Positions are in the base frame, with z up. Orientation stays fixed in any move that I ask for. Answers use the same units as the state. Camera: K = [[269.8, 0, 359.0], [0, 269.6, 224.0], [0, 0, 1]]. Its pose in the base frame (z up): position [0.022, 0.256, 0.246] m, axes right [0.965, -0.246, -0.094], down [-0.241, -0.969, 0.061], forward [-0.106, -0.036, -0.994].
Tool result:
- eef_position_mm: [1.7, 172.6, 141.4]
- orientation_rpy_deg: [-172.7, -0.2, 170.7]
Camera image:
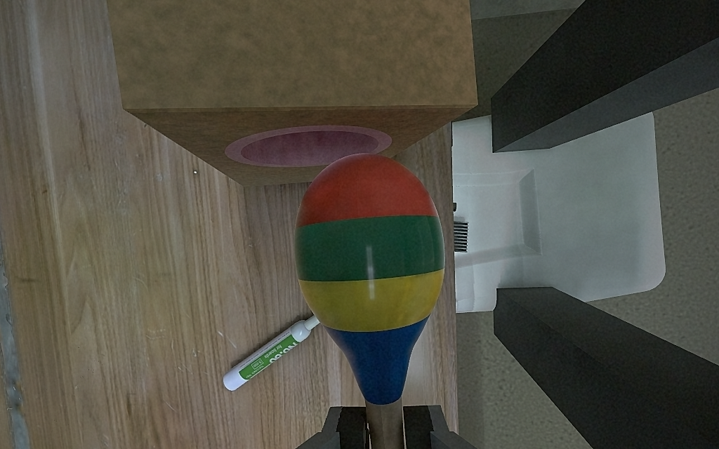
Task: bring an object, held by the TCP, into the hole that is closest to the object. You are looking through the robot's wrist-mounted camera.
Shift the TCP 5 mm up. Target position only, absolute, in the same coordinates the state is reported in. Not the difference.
[1.7, 172.6, 146.4]
